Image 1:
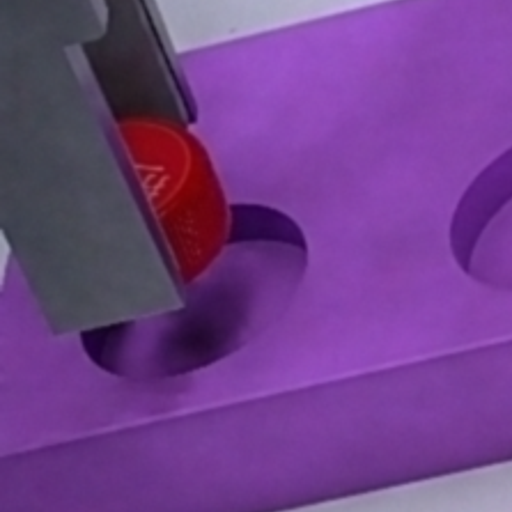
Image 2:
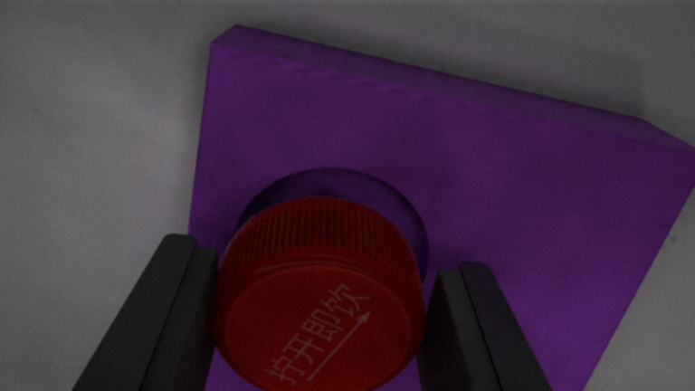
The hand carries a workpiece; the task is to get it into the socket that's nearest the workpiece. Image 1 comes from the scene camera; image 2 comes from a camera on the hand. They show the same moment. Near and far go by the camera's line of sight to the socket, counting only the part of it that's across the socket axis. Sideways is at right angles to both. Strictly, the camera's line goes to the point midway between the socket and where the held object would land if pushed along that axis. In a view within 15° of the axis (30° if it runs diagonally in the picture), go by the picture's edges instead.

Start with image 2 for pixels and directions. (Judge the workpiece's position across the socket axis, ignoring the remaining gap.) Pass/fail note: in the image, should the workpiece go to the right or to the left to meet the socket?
To the right
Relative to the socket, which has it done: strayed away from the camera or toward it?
toward
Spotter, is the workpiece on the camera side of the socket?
Yes
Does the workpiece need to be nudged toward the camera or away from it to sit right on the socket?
Away from it
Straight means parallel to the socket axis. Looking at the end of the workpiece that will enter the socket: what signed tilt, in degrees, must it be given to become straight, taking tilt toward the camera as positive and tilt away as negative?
-7°
